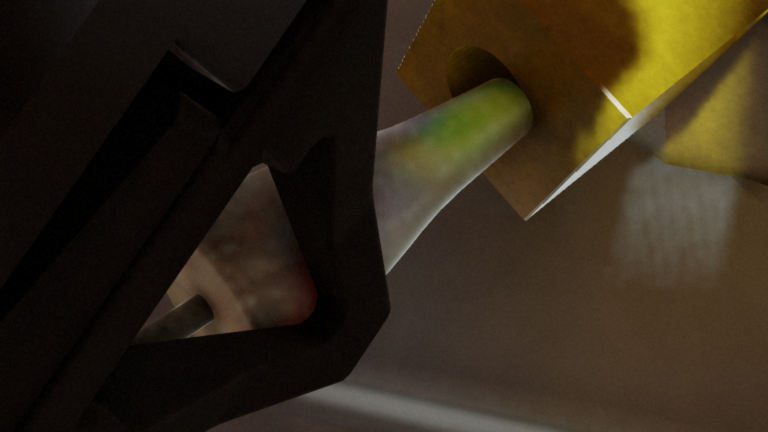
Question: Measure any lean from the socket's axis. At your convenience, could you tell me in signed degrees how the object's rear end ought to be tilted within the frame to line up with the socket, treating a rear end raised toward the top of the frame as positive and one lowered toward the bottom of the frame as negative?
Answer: -2.0°
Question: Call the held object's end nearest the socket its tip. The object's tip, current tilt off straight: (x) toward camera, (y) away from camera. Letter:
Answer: y
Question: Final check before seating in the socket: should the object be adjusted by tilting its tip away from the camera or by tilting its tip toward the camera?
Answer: It should be adjusted by tilting its tip 2.3° toward the camera.
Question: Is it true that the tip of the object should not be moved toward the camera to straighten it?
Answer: No
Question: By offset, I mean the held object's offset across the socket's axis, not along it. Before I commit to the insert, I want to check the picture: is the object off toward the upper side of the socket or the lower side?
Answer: It's off toward the lower side in the picture.
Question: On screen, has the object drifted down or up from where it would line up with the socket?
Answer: Down
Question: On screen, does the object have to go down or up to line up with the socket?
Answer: Up
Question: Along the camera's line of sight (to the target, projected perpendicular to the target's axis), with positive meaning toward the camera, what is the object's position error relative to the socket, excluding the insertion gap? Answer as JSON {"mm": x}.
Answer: {"mm": 4.7}
